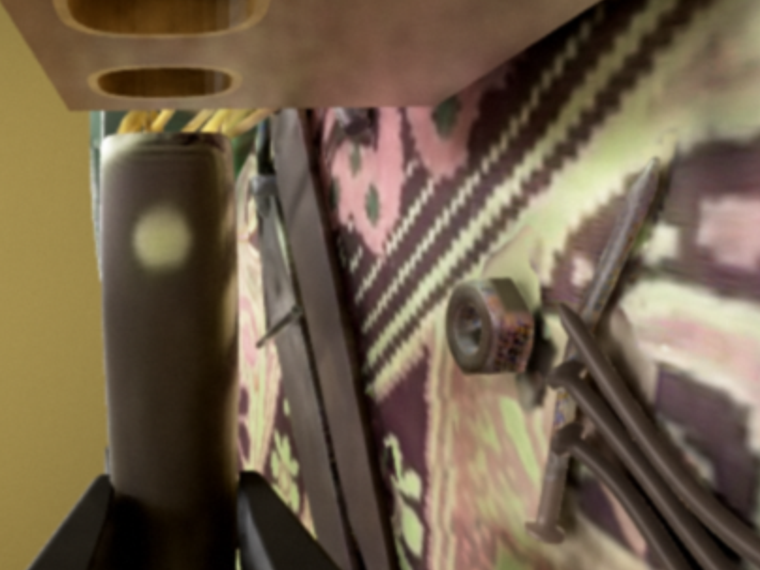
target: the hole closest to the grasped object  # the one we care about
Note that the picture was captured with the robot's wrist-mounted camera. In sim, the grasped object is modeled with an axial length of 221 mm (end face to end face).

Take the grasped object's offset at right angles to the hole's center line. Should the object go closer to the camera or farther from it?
Farther
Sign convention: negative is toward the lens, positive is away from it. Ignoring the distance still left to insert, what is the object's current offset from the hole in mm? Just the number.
-8.1
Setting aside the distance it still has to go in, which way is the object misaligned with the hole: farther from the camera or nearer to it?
Nearer
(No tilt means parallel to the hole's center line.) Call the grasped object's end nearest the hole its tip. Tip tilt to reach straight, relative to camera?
6.8° away from the camera.
